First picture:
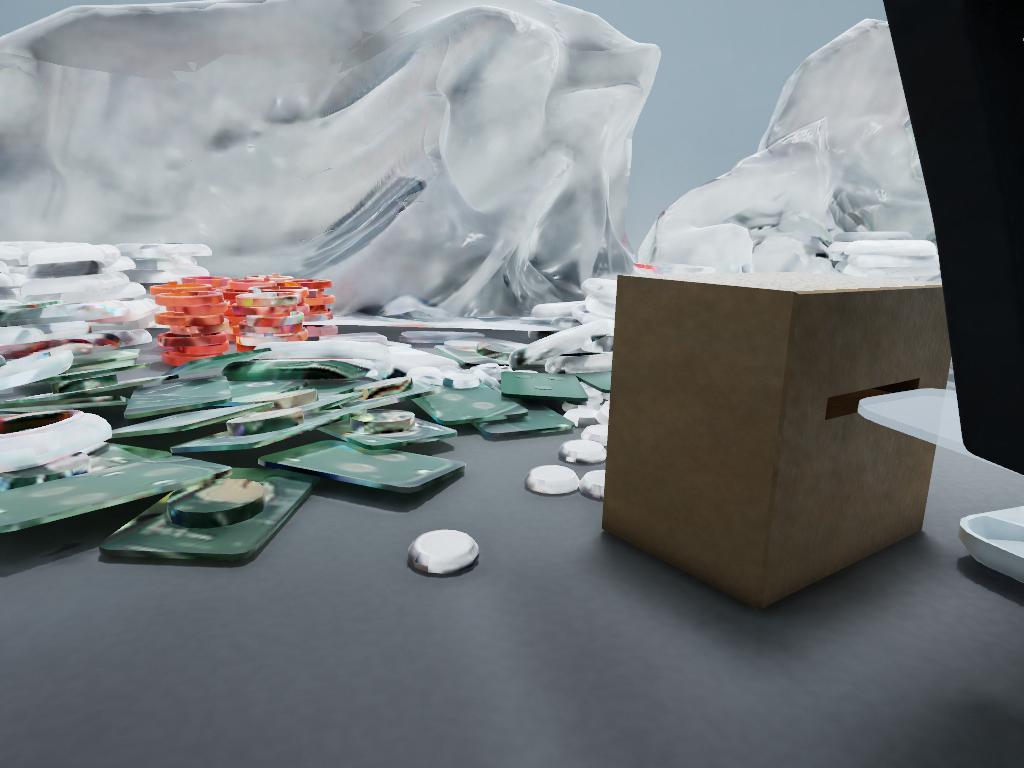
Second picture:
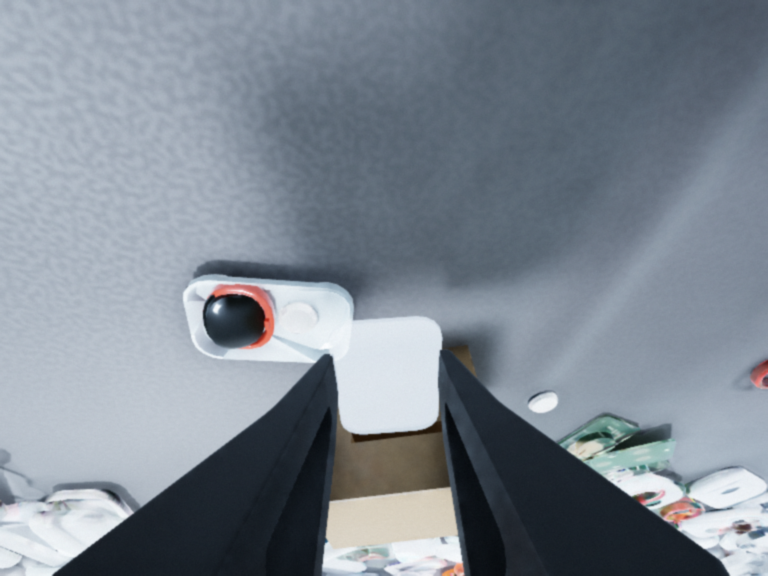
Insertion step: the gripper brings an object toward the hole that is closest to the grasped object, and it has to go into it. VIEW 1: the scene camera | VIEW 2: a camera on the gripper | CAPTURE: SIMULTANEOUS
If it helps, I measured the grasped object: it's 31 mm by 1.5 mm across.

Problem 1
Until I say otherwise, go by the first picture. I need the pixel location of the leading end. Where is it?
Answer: [893, 396]
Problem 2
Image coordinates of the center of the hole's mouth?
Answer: [875, 397]
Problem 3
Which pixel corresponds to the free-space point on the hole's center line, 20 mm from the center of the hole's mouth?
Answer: [1001, 423]
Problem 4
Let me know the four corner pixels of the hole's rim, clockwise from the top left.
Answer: [827, 397], [919, 377], [916, 397], [824, 420]
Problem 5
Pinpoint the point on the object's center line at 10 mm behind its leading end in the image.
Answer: [948, 414]
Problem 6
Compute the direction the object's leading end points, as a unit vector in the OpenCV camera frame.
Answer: [-0.50, -0.29, 0.82]
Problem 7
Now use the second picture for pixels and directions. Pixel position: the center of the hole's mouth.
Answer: [400, 431]
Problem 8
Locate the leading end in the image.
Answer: [390, 430]
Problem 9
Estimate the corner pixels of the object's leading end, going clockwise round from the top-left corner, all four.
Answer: [352, 431], [428, 425], [428, 429], [352, 435]
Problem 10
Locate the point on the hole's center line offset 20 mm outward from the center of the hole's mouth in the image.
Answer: [393, 396]
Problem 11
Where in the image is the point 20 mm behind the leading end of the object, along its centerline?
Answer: [388, 389]
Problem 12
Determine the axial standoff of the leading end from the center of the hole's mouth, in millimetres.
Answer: 1.5
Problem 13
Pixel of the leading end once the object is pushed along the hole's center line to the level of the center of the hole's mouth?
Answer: [390, 432]
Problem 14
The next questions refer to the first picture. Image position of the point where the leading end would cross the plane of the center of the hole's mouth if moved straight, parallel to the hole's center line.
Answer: [884, 395]
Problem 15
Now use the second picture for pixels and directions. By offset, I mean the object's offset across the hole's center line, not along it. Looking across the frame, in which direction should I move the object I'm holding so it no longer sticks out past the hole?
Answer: To the right.
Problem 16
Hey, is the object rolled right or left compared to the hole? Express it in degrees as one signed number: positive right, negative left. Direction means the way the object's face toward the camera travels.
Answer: +1
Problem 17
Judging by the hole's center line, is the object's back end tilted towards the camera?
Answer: No
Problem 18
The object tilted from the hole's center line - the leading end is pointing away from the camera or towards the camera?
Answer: Towards
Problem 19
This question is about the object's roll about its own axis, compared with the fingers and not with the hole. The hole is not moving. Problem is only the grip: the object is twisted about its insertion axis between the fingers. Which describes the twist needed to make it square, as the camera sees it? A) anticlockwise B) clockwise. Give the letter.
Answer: B
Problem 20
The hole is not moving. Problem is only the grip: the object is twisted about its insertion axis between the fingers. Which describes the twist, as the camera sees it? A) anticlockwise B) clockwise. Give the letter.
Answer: A
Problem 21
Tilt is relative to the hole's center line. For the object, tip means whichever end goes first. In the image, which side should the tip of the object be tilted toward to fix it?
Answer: Right
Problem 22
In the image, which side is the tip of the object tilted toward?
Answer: Left
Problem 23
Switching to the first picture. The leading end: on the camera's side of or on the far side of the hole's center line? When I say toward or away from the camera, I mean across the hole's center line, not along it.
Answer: Far side
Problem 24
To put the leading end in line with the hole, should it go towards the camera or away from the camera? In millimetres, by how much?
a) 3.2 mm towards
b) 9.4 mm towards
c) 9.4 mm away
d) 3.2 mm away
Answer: a
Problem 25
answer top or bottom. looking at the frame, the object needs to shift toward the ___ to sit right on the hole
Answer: bottom
